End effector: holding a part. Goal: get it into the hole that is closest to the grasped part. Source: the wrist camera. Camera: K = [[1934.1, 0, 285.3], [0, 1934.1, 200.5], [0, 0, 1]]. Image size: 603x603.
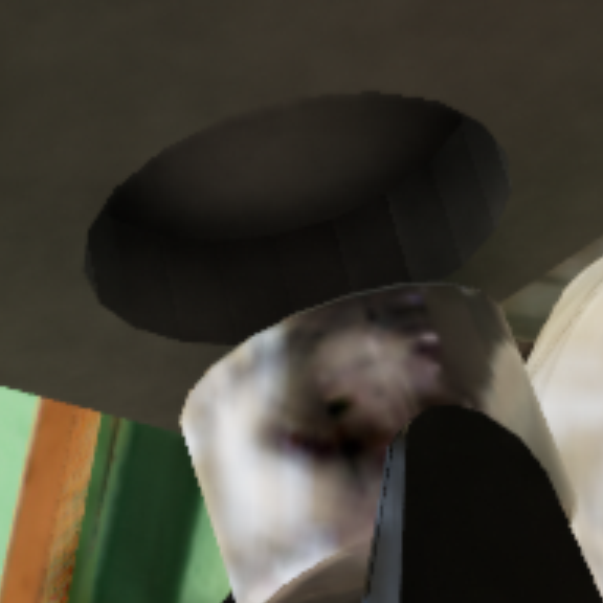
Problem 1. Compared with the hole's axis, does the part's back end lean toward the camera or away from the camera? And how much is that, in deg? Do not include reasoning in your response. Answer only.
away, 6°
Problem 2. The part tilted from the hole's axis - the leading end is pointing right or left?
left
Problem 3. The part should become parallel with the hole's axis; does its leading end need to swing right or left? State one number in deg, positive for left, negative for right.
-5
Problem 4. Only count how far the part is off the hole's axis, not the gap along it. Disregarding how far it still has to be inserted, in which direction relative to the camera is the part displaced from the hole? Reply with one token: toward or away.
away
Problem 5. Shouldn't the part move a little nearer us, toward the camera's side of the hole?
Yes
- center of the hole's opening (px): (300, 229)
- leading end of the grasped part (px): (339, 363)
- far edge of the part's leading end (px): (353, 421)
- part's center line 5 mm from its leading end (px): (370, 447)
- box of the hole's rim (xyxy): [85, 94, 510, 344]
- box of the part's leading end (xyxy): [176, 275, 498, 441]
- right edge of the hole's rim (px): (513, 173)
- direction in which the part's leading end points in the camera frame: [-0.31, -0.84, 0.45]
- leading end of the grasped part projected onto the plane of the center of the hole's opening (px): (319, 285)
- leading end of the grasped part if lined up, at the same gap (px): (321, 310)
